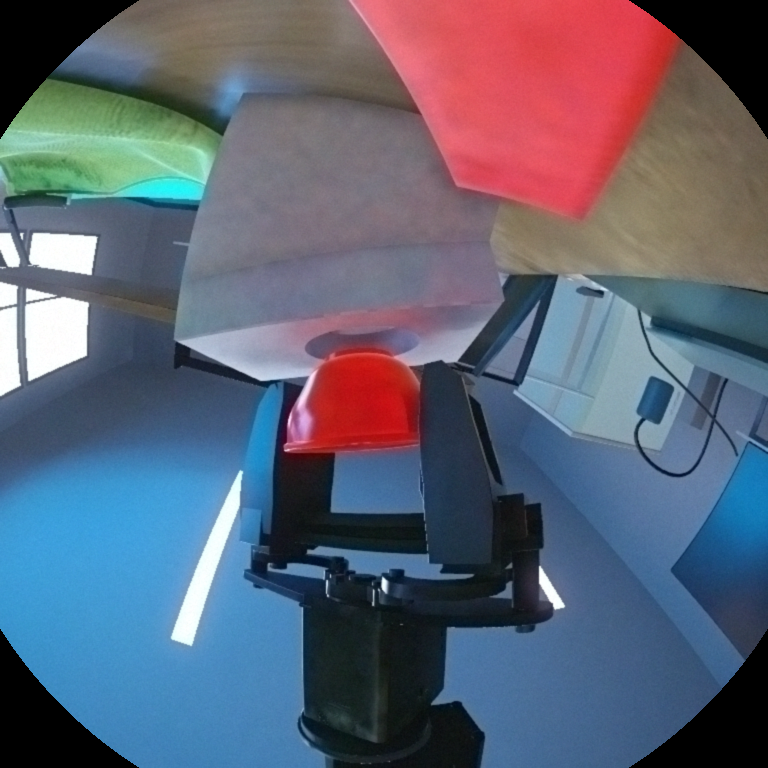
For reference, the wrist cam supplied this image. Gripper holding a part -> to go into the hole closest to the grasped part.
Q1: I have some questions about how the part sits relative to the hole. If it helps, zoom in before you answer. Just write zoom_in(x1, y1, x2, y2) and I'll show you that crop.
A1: zoom_in(220, 210, 490, 480)
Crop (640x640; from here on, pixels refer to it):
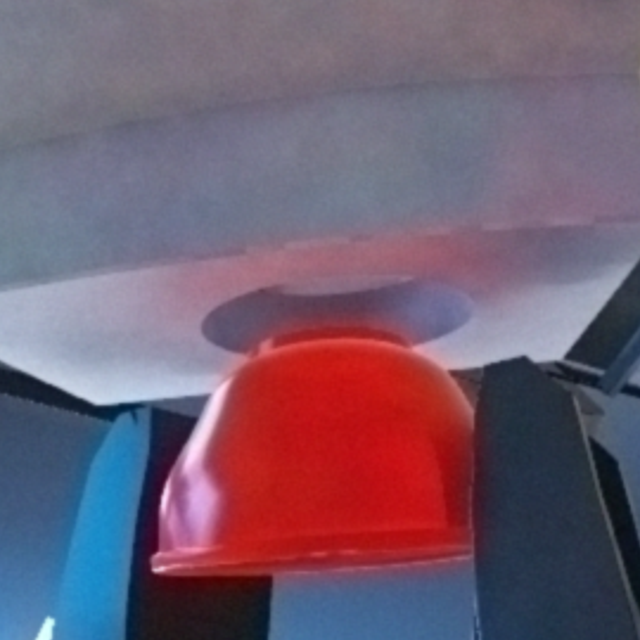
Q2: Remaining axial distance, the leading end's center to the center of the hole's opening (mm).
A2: 6.4 mm
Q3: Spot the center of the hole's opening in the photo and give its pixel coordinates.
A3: (338, 324)
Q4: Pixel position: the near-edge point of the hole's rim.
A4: (335, 275)
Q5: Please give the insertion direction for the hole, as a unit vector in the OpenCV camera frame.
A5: [-0.09, -0.98, 0.17]
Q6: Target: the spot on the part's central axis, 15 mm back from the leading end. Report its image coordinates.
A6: (337, 469)
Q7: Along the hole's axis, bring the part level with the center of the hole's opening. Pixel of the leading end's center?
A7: (326, 310)
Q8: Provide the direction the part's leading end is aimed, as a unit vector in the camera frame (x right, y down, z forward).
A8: [-0.08, -0.97, 0.24]
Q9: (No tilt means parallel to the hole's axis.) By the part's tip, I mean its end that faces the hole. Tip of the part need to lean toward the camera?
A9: Yes
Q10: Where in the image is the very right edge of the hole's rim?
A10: (473, 314)
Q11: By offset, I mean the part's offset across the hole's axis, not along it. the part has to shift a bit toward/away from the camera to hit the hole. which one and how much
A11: away, 6.8 mm
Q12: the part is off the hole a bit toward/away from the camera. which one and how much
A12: toward, 6.8 mm
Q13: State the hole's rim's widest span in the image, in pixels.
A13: 274
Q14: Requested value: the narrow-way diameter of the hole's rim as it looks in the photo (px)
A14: 82
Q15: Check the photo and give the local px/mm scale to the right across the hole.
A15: 7.1
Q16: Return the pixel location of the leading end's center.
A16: (329, 356)
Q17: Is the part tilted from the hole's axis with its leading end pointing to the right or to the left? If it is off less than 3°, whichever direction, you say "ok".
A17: ok
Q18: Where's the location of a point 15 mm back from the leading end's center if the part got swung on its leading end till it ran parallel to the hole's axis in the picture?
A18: (338, 470)
